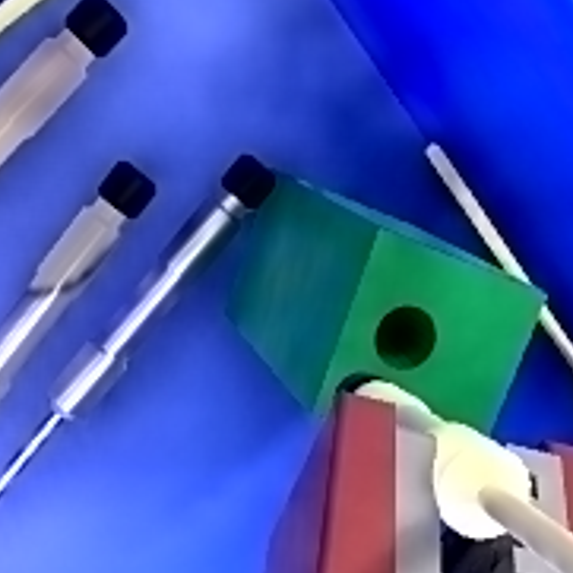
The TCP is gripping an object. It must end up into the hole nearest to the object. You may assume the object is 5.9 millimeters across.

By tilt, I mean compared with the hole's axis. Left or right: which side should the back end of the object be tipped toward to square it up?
Right

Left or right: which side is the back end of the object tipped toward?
Left

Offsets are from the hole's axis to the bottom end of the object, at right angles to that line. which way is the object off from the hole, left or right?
left

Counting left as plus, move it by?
-8.0 mm

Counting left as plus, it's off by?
8.0 mm

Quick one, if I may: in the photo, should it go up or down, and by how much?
Up, 3.1 mm

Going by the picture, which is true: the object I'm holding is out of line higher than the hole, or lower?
lower

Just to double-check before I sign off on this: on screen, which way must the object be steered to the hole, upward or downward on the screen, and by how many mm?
Upward, 3.1 mm

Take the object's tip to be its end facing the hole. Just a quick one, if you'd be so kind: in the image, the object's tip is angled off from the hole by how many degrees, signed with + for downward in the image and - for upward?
+11°

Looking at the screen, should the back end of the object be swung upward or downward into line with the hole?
downward

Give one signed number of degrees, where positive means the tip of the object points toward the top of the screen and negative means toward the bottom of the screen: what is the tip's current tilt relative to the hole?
-11
